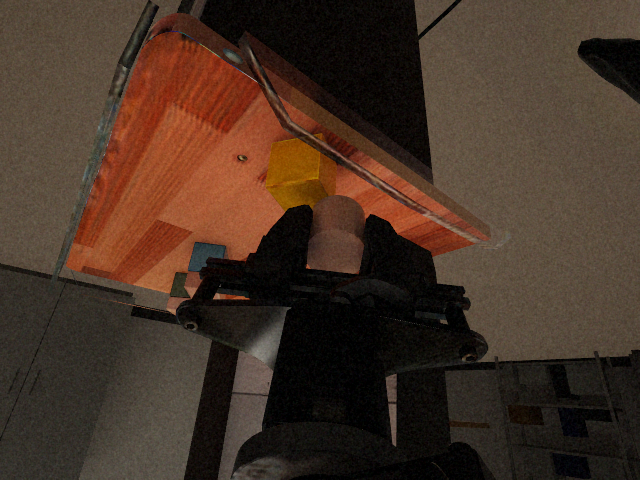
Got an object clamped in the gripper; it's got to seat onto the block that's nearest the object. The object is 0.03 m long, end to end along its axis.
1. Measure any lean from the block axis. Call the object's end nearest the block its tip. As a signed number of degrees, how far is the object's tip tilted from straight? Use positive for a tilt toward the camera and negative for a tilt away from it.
-27°

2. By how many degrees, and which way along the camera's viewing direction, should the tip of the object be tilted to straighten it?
27° toward the camera

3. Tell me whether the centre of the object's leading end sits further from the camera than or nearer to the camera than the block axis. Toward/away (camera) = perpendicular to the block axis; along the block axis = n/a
further

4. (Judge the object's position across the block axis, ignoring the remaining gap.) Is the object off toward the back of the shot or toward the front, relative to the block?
Toward the back

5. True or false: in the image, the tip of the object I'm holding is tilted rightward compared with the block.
True
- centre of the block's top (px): (301, 198)
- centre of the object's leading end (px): (337, 218)
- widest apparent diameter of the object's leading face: 55 px
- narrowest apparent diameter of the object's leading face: 46 px
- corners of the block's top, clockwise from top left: (264, 187), (318, 179), (335, 208), (286, 214)
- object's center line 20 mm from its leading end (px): (336, 241)
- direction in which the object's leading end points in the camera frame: [0.08, -0.60, 0.80]
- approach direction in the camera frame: [0.07, -0.90, 0.44]
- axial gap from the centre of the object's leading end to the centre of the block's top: 9 mm
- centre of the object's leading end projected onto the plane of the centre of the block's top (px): (338, 204)
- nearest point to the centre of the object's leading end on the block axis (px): (299, 212)
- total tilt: 27°
